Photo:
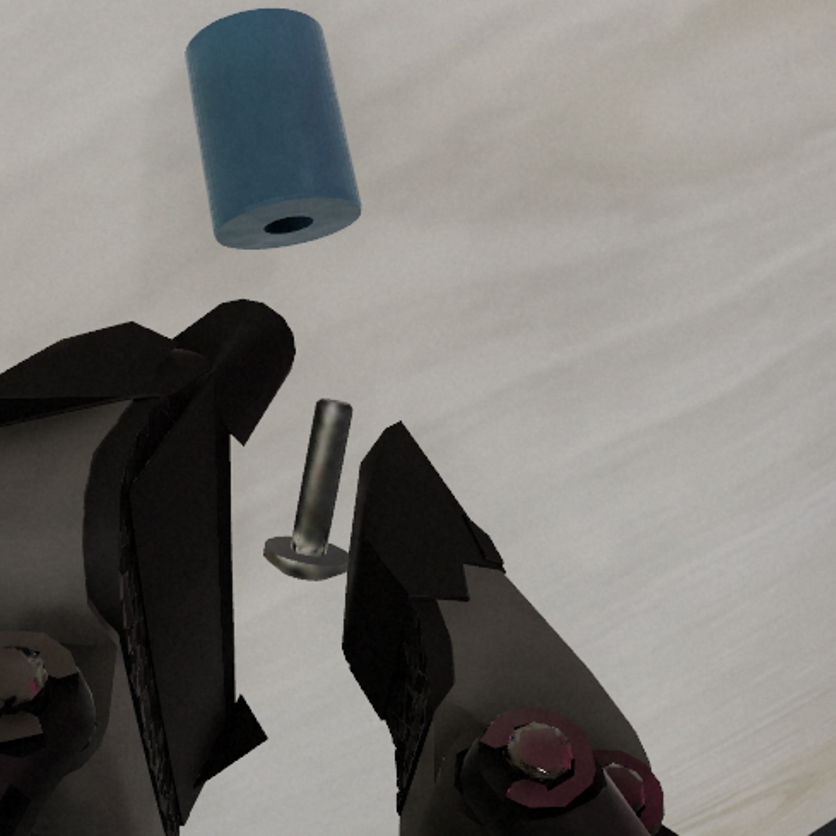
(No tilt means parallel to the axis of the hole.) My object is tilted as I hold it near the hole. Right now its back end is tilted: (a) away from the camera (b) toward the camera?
a
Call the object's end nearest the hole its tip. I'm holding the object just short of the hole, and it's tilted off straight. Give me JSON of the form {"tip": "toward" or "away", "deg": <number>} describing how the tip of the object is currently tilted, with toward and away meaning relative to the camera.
{"tip": "toward", "deg": 10}
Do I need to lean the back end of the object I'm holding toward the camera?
Yes.
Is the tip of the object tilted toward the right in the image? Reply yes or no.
yes
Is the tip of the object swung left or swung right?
It's swung right.
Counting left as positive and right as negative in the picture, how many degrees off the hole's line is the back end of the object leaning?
21°
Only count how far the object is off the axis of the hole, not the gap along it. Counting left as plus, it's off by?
-1.6 mm
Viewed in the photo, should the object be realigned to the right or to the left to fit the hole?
Left
